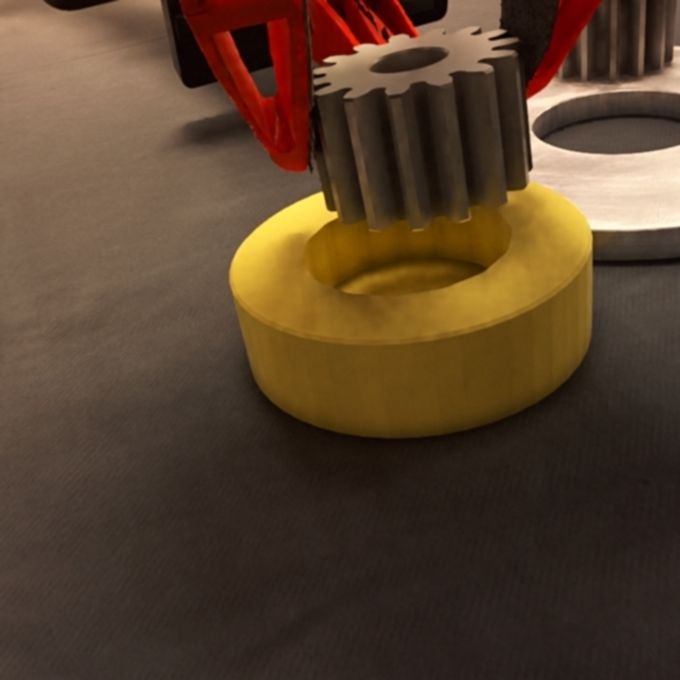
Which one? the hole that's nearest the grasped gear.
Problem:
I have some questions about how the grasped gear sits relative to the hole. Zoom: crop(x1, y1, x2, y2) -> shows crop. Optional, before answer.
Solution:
crop(210, 0, 610, 400)
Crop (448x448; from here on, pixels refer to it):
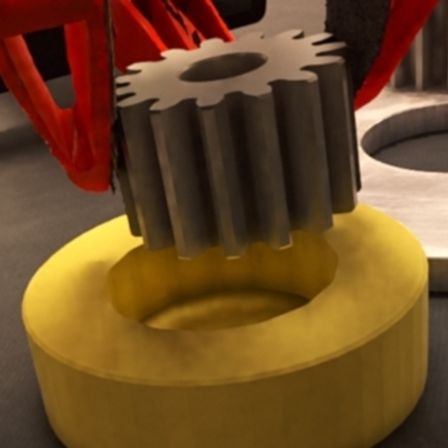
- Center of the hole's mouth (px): (219, 270)
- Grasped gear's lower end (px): (243, 207)
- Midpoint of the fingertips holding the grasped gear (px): (225, 152)
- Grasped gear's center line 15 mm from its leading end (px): (231, 128)
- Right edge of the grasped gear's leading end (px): (360, 187)
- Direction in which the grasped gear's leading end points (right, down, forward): [0.20, 0.83, 0.52]
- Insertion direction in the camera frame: [0.15, 0.83, 0.54]
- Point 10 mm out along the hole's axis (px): (212, 220)
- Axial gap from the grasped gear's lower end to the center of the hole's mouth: 9.2 mm
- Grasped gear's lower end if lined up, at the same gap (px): (213, 224)
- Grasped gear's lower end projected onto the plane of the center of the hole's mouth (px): (248, 253)
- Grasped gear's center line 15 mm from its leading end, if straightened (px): (235, 128)
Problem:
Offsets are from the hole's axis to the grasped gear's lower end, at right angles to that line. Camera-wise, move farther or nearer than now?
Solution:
Nearer
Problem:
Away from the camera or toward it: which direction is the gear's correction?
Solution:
Toward the camera.
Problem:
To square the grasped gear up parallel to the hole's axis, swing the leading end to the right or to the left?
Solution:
Left
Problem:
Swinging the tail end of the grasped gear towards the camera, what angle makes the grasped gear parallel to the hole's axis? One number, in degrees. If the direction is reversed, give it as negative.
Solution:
1
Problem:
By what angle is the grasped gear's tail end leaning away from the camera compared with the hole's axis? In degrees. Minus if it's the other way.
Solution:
1
